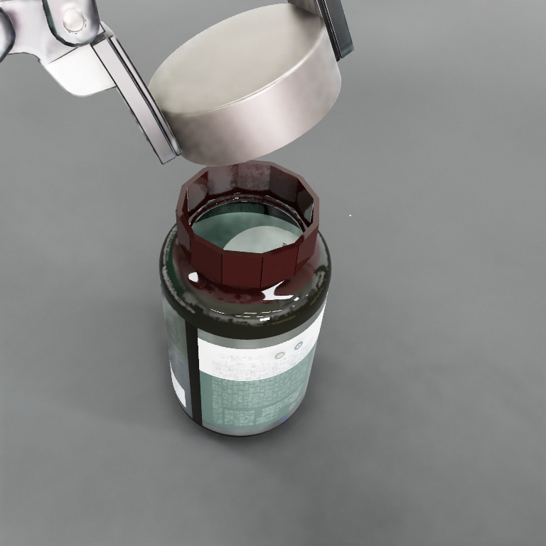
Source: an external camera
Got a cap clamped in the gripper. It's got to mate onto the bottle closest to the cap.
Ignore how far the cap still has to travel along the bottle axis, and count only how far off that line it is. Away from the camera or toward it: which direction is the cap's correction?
Toward the camera.
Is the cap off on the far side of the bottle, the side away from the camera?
Yes
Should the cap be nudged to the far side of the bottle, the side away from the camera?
No
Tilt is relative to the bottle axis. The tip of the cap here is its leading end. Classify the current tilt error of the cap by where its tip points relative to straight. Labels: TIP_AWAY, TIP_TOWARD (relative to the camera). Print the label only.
TIP_TOWARD
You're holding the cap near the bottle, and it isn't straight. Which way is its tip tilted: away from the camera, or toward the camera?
toward
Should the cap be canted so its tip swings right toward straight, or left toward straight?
Left
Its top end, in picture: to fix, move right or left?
right
